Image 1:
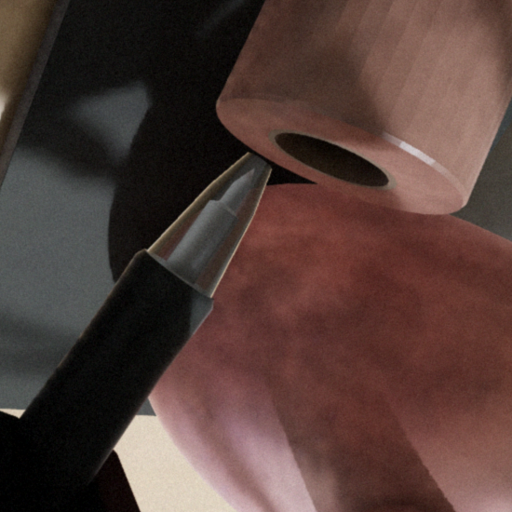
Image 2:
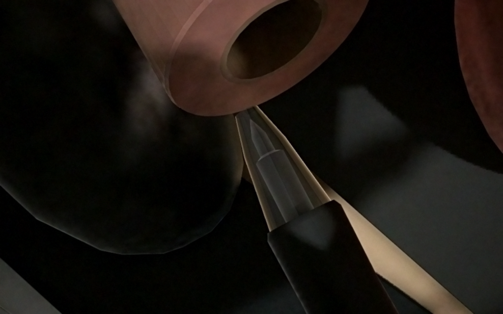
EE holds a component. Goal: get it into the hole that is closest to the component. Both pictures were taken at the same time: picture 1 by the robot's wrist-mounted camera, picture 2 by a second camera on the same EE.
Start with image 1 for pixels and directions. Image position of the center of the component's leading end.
[259, 161]

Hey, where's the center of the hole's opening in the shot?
[329, 160]

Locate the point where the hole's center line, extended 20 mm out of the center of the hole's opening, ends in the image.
[266, 300]

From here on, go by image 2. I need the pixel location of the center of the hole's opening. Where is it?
[274, 41]

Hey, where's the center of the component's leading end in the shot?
[246, 111]

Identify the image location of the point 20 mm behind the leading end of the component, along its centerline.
[310, 236]

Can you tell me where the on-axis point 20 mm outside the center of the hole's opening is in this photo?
[356, 155]

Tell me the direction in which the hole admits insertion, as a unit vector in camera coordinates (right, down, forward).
[-0.50, -0.80, 0.34]

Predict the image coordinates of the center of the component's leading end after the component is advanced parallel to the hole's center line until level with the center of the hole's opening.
[230, 86]

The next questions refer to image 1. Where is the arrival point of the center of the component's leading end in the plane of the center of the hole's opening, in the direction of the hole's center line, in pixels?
[276, 125]

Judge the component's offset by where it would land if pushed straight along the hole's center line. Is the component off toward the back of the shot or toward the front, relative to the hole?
Toward the front

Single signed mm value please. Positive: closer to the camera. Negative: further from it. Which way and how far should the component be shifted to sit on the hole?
-5

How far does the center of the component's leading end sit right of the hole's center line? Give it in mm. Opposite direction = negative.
-8

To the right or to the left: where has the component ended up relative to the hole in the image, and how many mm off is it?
To the left, 8 mm

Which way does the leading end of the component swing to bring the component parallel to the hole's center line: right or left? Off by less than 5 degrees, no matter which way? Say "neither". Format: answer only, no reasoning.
left

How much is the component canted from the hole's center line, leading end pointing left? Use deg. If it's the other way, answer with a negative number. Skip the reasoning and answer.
-10

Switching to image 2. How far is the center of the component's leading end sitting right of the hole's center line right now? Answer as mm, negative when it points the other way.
-9

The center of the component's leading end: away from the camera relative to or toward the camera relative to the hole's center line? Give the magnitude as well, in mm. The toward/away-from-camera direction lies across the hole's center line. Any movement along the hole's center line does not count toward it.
3 mm away
